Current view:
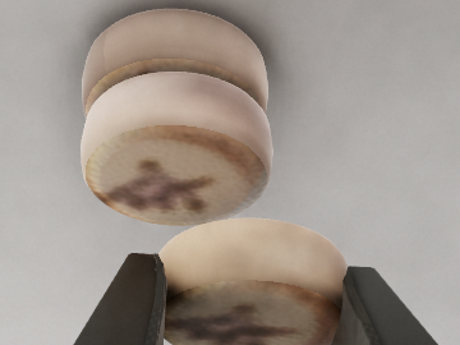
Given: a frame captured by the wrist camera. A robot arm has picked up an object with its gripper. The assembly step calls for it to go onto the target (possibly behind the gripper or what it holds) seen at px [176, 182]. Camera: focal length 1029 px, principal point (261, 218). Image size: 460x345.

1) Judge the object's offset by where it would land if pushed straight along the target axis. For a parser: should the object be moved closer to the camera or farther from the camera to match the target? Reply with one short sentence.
It should be moved closer to the camera.

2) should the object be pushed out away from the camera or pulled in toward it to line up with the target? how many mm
pulled in toward the camera, 3 mm

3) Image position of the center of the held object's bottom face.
(251, 262)

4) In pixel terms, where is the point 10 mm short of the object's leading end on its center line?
(250, 329)

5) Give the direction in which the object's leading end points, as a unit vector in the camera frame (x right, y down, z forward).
[0.01, -0.85, 0.52]

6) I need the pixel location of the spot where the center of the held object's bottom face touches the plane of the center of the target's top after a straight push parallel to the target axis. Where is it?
(250, 197)

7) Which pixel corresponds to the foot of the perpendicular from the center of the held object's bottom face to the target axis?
(173, 248)
